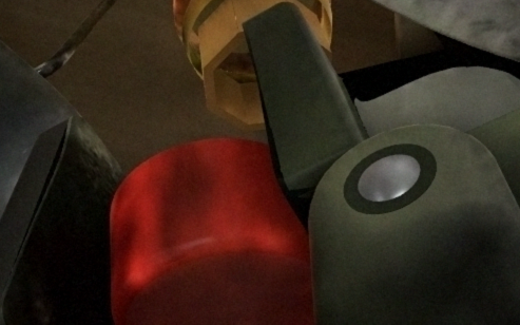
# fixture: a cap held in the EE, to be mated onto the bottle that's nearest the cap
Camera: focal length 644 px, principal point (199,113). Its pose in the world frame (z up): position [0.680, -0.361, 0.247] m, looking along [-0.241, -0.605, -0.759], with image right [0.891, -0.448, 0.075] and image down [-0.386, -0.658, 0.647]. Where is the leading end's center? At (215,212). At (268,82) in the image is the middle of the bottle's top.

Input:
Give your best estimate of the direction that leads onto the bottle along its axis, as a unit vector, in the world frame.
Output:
[0.00, 0.00, -1.00]
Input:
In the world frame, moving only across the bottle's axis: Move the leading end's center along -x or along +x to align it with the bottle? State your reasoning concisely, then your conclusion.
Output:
Move right ≈ 9.9 mm, along [0.96, -0.28, 0.00]
Move farther from the camera ≈ 0.7 mm, along [-0.28, -0.96, 0.00]
x: 9.9 × 0.96 + 0.7 × -0.28 = 9.3 mm
Answer: +x
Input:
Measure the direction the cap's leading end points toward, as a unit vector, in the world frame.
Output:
[-0.02, 0.03, -1.00]
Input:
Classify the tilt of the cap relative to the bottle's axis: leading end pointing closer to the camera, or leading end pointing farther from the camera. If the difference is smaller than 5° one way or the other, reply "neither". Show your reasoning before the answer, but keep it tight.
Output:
If it were straight, the cap would be seen about 49° from end-on
It's seen about 51° from end-on
Its back end leans 51 - 49 = 2° farther from the camera, so its leading end points closer to the camera
Answer: neither
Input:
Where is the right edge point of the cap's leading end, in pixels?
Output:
(318,191)
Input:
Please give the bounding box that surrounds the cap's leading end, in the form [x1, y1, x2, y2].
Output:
[110, 137, 317, 273]
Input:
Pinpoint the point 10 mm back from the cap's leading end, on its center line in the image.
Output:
(226,285)
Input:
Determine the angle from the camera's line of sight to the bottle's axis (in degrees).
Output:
39°
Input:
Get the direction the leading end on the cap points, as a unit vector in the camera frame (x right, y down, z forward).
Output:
[-0.11, -0.66, 0.74]
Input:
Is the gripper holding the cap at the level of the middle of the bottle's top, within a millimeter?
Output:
No
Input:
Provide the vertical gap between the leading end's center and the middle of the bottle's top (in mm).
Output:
23.0 mm
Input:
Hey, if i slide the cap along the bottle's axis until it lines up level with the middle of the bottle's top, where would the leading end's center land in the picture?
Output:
(200,91)
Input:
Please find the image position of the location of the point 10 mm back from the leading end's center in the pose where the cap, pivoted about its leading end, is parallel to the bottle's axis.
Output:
(223,284)
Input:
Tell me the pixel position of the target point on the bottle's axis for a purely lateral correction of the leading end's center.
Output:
(298,201)
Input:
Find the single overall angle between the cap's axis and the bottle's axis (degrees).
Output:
2°
